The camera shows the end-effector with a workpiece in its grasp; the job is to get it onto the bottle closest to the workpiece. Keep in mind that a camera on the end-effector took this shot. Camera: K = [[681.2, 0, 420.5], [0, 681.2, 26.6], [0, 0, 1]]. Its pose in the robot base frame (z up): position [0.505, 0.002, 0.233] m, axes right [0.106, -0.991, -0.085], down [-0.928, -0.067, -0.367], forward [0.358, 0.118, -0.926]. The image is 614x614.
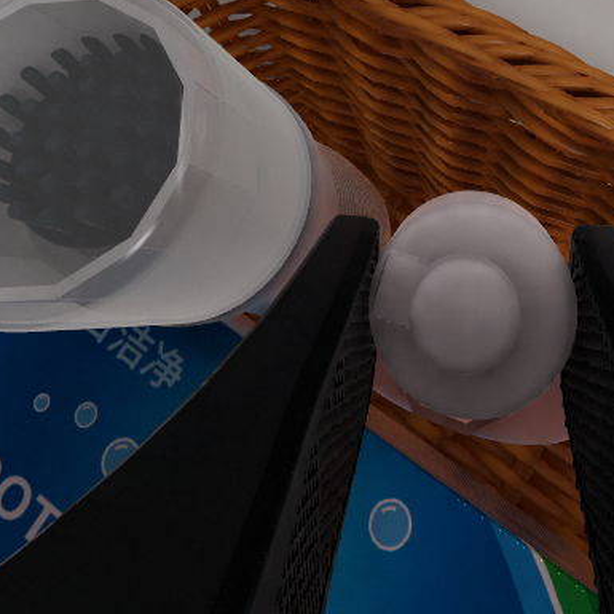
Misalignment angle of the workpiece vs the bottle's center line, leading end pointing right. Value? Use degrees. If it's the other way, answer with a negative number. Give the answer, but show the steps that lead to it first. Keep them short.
Leading end at [471, 281]
10 mm back along its center line: [471, 300]
If it were straight, that would be at [470, 280]
The difference has a component of 1.0 px right
At about 7.91 px/mm, that's 1.0 / 7.91 = 0.1 mm
Its back end leans asin(0.1 / 10) = 1° that way, so its leading end points left
=> -1
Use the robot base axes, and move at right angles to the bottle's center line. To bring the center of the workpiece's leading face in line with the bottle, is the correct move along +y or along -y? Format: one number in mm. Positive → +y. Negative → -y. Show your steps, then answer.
Move right ≈ -1.8 mm, along [0.11, -0.99, 0.00]
Move down in the image ≈ 9.7 mm, along [-0.99, -0.11, 0.00]
y: -1.8 × -0.99 + 9.7 × -0.11 = 0.7 mm
=> 0.7
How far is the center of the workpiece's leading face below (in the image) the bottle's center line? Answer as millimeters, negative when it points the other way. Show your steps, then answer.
Leading end at [471, 281], bottle at [461, 355]
Gap along the axis ≈ 5.6 mm
Pushed straight on, it lands at [472, 282]
Its miss has a component of 72.7 px up in the image
Scale that way ≈ 7.46 px/mm
Offset = 72.7 / 7.46 = 9.7 mm
=> -9.7
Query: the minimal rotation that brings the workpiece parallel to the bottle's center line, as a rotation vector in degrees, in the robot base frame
[-2, 14, 0]
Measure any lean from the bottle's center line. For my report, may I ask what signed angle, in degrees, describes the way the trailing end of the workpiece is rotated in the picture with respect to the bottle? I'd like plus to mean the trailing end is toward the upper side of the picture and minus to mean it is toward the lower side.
-14°
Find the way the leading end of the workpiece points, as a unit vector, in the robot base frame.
[0.24, 0.04, -0.97]
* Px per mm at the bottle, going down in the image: 7.7
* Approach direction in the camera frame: [0.09, 0.37, 0.93]
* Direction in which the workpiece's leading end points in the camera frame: [0.07, 0.13, 0.99]
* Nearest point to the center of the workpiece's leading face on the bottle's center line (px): [460, 358]
